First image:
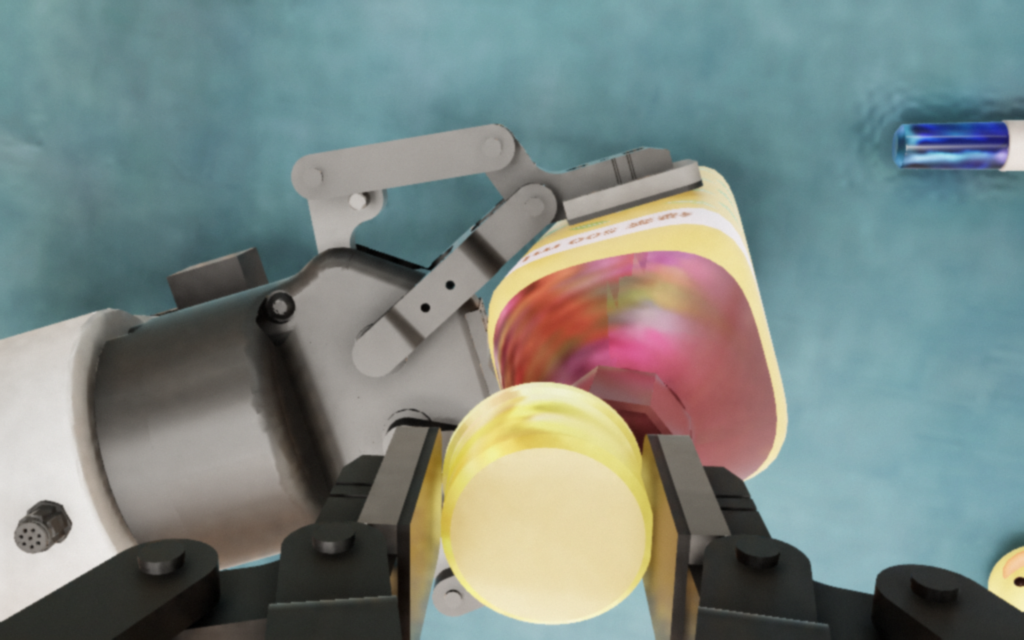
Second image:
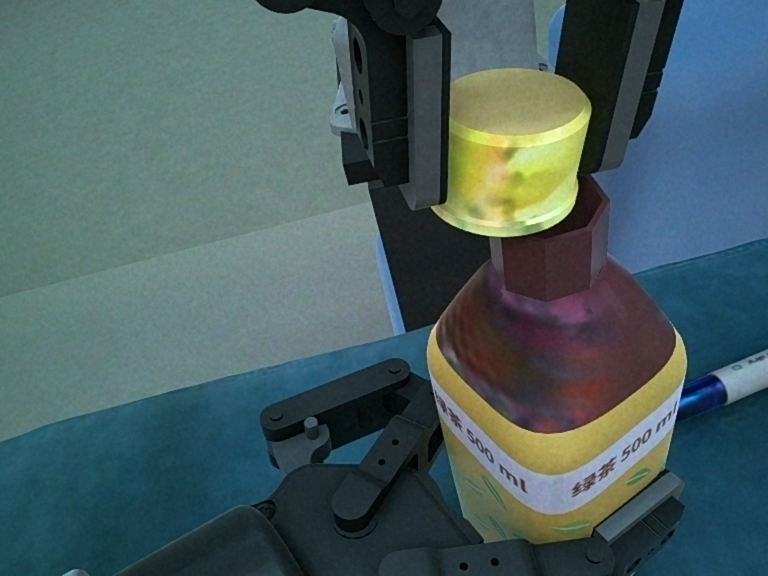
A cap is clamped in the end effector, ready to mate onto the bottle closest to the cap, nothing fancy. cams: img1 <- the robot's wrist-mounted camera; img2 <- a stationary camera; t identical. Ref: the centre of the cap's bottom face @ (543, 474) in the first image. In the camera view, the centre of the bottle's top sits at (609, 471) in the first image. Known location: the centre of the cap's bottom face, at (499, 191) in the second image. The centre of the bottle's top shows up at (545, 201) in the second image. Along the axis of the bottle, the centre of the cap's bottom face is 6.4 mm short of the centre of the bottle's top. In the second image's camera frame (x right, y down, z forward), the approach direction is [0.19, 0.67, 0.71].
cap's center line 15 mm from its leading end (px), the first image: (543, 513)
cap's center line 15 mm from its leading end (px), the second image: (506, 132)

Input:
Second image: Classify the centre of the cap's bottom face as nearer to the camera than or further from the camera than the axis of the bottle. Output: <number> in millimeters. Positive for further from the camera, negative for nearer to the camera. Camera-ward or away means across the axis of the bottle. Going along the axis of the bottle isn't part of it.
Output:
-3

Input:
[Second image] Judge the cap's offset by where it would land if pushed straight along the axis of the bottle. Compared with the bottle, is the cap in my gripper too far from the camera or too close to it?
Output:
It's too close to the camera.

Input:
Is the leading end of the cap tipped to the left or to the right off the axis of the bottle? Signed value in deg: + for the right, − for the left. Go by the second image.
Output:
-9

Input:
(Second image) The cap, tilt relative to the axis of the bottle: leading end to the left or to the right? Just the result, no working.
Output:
left
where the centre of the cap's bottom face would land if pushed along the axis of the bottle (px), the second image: (501, 213)
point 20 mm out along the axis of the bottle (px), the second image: (544, 128)

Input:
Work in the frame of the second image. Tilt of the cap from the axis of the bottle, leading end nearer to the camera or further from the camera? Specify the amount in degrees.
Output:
nearer, 4°

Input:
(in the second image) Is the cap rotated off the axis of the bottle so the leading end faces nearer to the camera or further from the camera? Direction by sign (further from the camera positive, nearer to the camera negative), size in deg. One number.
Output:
-4
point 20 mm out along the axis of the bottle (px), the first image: (597, 522)

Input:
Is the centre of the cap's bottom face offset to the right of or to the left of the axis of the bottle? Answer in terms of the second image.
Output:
left

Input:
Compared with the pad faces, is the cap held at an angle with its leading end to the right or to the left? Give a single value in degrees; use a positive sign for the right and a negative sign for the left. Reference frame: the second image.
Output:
0
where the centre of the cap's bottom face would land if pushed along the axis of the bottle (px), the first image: (548, 459)
